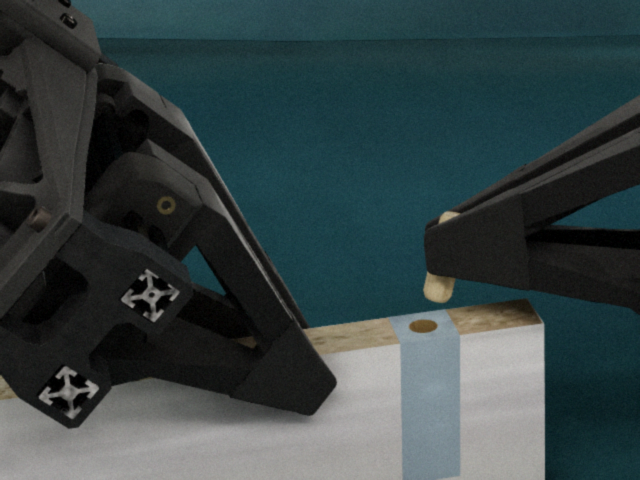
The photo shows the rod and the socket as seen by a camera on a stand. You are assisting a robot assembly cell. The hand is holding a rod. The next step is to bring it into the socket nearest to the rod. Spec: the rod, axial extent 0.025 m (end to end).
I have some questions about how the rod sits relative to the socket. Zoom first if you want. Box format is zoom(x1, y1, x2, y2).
zoom(350, 160, 550, 360)
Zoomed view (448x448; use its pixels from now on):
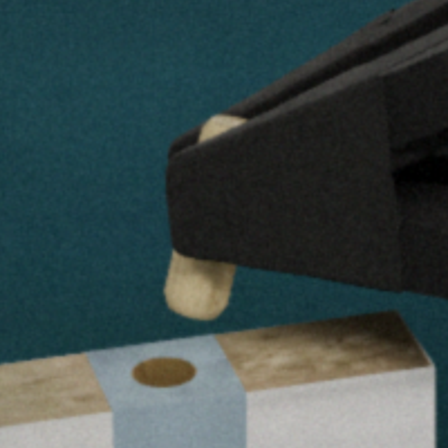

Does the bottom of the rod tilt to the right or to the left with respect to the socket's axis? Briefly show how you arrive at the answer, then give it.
Bottom at [192, 309]
20 mm back along its center line: [227, 160]
If it were straight, that would be at [186, 165]
The difference has a component of 42.0 px to the right
At about 8.13 px/mm, that's 42.0 / 8.13 = 5.2 mm
Its rear end leans asin(5.2 / 20) = 15° that way, so its bottom points to the left
So: Left

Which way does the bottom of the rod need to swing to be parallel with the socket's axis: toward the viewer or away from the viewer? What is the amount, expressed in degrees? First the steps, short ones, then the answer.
If it were straight, the rod would be seen about 63° from end-on
It's seen about 71° from end-on
Its rear end leans 71 - 63 = 8° away from the viewer, so its bottom points toward the viewer
So: 8° away

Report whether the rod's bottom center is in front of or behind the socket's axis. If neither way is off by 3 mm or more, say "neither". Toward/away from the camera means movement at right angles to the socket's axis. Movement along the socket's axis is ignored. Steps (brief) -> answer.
Bottom at [192, 309], socket at [163, 372]
Gap along the axis ≈ 4.7 mm
Pushed straight in, it lands at [194, 343]
Its miss has a component of 28.0 px away from the viewer
Scale that way ≈ 3.74 px/mm
Offset = 28.0 / 3.74 = 7.5 mm
So: Behind
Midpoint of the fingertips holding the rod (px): [213, 138]
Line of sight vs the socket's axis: 62°
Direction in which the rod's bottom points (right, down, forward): [-0.20, 0.93, 0.30]
